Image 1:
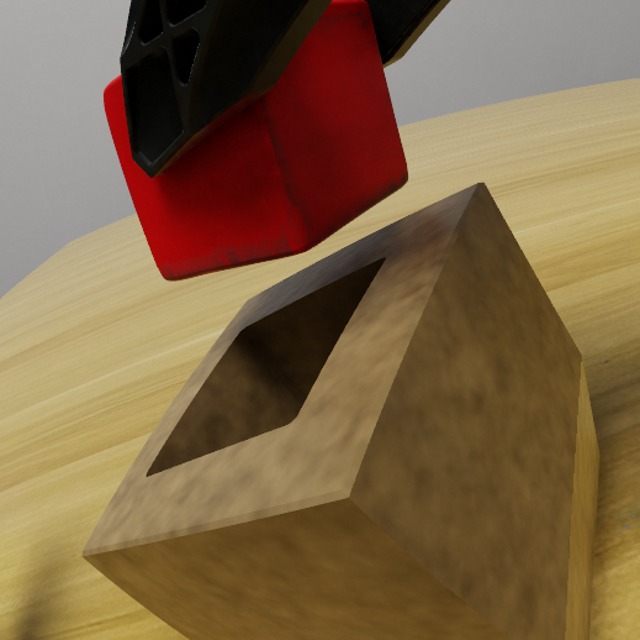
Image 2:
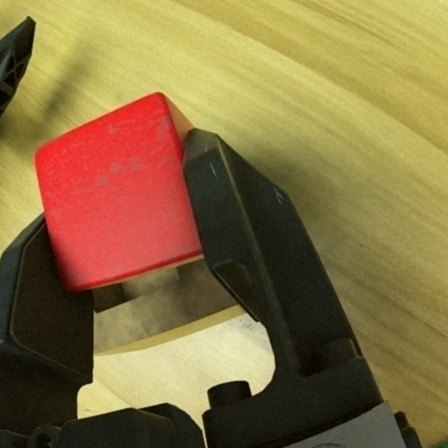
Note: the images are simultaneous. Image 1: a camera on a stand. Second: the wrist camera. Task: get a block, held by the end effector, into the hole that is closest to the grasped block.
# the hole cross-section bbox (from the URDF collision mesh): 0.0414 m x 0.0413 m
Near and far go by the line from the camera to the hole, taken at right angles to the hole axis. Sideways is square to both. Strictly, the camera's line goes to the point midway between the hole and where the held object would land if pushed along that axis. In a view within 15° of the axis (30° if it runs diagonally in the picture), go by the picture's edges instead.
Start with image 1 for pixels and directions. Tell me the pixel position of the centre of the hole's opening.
[260, 364]
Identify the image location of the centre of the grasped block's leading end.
[288, 230]
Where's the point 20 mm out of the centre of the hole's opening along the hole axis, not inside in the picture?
[187, 270]
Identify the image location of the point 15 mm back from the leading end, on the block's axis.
[265, 158]
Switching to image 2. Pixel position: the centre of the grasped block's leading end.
[164, 207]
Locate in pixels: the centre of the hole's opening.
[121, 249]
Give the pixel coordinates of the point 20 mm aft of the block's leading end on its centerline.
[141, 201]
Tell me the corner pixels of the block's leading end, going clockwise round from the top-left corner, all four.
[99, 173], [201, 131], [240, 245], [129, 280]
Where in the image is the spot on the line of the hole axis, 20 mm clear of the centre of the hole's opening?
[85, 241]
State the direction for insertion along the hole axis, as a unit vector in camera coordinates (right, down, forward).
[0.50, 0.33, 0.80]
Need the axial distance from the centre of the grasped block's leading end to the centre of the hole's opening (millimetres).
11.1
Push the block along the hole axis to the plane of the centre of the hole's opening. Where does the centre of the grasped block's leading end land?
[181, 214]
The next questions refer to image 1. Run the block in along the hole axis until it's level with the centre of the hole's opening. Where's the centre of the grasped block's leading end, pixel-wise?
[318, 274]
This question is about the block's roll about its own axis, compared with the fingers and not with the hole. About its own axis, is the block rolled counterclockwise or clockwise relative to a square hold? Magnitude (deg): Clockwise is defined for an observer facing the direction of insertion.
5.0 deg clockwise
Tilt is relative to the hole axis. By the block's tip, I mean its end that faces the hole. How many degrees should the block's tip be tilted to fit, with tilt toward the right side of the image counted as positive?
15.1°
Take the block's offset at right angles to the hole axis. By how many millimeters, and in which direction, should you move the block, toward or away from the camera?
22.3 mm toward the camera
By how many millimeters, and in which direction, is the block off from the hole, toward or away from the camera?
22.3 mm away from the camera
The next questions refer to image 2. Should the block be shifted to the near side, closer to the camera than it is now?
No
